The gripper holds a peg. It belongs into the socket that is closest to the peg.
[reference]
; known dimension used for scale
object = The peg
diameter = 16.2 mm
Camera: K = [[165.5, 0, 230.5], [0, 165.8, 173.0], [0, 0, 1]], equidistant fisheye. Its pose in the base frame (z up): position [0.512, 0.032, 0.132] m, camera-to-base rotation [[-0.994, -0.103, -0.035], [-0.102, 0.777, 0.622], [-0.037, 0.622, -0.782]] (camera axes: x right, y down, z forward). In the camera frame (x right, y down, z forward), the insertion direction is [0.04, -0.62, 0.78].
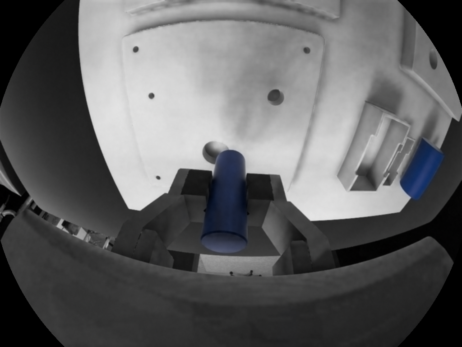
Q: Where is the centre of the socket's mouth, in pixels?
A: [216, 153]

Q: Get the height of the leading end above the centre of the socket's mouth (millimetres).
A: 13 mm

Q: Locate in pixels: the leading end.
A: [230, 162]

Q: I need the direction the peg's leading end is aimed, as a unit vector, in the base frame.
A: [-0.01, 0.00, -1.00]

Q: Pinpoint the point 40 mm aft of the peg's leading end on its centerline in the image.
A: [225, 223]

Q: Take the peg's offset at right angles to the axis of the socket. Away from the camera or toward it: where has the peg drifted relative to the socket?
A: Toward it

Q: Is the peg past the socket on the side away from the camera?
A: No

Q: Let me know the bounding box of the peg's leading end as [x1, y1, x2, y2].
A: [216, 149, 245, 173]

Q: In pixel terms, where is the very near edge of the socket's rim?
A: [217, 141]

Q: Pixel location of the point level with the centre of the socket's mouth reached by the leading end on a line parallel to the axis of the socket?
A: [231, 150]

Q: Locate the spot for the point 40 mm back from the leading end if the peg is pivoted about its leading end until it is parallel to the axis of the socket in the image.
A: [226, 223]

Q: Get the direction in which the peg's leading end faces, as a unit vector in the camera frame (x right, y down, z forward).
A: [0.05, -0.62, 0.78]

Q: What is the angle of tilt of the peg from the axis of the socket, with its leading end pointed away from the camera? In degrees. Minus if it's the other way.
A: 0

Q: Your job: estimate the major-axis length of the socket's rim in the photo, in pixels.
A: 27 px

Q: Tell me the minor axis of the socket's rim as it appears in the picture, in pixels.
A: 23 px

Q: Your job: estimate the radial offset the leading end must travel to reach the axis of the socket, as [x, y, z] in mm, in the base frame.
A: [9.4, 3.2, 0.0]
